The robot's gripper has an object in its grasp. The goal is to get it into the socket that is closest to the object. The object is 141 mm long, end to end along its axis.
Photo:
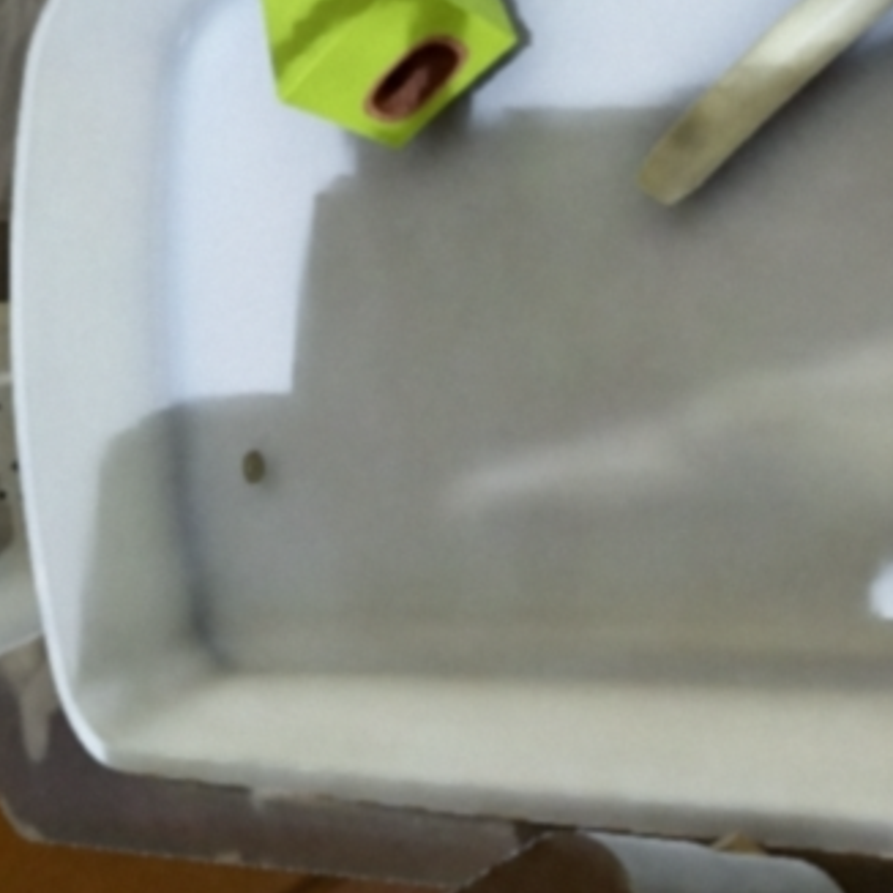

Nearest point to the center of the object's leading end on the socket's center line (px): (720, 843)
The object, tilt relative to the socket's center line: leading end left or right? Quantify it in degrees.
Left, 10 degrees
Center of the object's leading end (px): (720, 844)
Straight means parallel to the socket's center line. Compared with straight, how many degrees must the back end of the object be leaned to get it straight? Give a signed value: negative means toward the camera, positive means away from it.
-15°
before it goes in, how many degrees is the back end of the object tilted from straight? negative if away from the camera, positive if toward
-15°
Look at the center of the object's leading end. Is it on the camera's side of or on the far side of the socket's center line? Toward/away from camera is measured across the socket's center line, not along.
Far side
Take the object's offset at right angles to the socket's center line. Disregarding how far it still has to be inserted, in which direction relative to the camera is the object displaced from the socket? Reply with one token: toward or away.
away
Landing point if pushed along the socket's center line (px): (419, 95)
